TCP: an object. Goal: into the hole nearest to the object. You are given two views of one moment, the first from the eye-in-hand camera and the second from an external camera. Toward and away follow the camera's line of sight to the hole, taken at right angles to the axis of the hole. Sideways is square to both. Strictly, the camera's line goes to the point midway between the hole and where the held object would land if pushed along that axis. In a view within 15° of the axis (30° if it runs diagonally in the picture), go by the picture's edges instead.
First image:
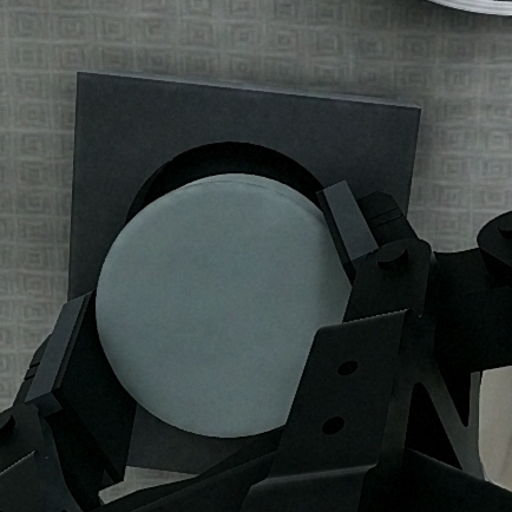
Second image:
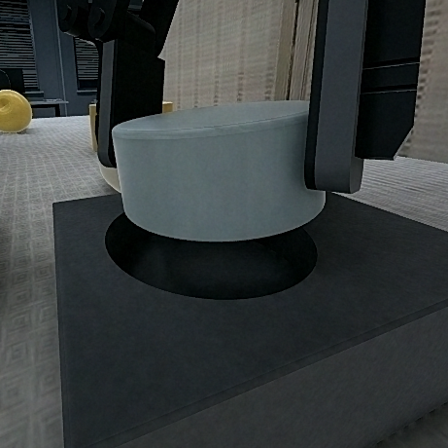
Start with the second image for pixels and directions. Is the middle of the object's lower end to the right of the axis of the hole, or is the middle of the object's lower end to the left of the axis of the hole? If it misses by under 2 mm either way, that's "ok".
Right
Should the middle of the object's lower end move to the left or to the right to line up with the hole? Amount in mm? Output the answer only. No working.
3.0 mm left
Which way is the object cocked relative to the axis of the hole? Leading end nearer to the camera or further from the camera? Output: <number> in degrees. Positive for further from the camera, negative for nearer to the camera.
1
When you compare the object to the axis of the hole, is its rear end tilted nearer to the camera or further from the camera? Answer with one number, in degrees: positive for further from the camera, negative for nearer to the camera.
-1
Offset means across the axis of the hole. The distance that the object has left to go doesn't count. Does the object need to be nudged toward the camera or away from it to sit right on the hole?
Toward it
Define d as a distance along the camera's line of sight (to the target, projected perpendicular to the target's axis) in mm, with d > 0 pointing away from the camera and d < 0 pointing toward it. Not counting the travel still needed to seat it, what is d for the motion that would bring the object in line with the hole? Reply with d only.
-4.7
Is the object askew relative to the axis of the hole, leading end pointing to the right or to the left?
Right
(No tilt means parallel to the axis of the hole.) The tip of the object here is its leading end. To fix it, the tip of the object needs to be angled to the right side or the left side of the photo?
It needs to be angled to the left side.
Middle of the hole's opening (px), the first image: [233, 254]
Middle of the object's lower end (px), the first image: [236, 287]
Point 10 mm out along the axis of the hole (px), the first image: [227, 266]
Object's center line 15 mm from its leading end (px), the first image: [229, 303]
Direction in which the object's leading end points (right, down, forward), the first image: [0.01, -0.10, 1.00]
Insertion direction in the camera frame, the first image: [0.05, -0.19, 0.98]
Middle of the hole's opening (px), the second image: [204, 230]
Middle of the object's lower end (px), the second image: [216, 194]
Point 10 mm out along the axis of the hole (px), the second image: [204, 195]
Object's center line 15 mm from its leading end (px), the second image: [212, 140]
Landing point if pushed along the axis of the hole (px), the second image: [215, 223]
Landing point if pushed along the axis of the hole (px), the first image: [242, 276]
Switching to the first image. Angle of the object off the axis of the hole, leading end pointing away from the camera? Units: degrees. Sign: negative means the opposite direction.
6
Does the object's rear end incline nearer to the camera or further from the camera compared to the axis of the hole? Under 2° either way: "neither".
Nearer
